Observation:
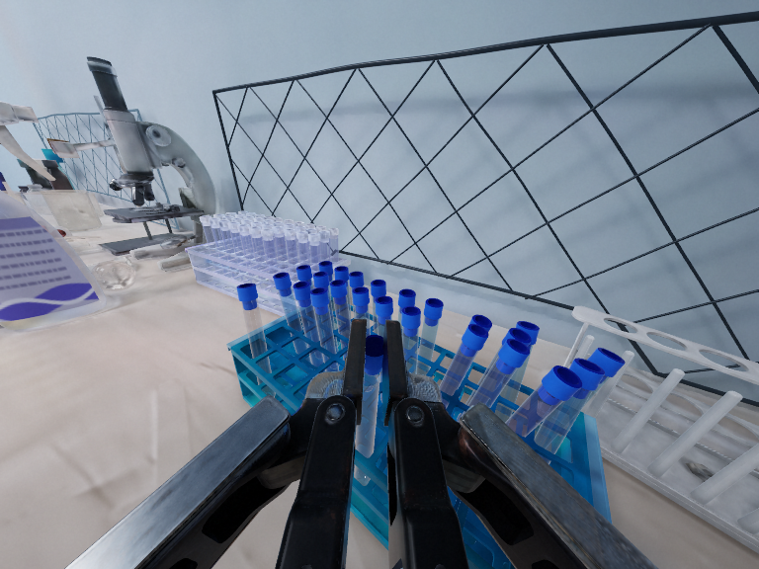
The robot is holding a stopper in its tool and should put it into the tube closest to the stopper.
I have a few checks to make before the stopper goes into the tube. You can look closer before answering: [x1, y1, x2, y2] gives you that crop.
[330, 310, 430, 410]
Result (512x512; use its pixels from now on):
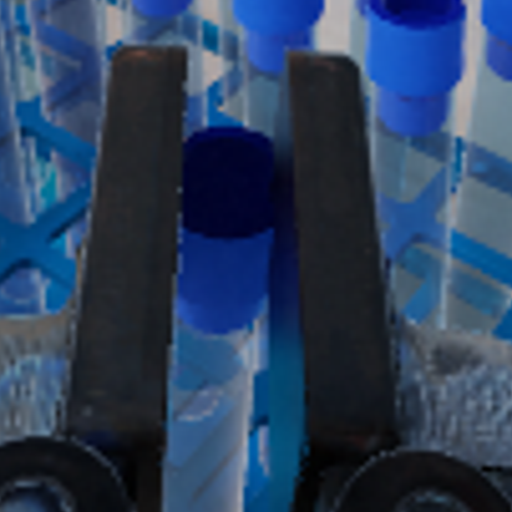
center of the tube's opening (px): (196, 349)
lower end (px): (217, 294)
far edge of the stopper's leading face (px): (220, 252)
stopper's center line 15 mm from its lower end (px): (224, 204)
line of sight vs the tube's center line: 41°
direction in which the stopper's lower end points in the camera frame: [-0.06, 0.79, 0.61]
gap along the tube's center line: 0.23 cm
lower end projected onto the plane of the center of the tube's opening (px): (216, 311)

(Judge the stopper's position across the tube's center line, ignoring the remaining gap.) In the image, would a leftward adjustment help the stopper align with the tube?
Yes

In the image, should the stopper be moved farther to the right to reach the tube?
No

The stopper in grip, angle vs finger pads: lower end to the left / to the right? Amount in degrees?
right, 1°

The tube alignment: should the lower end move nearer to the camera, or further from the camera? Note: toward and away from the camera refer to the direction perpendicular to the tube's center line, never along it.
nearer

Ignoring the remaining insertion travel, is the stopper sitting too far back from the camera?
Yes.

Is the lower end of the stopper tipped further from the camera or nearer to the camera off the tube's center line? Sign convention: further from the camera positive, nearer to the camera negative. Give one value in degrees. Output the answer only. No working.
11

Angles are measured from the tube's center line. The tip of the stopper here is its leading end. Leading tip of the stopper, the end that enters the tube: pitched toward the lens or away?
Away
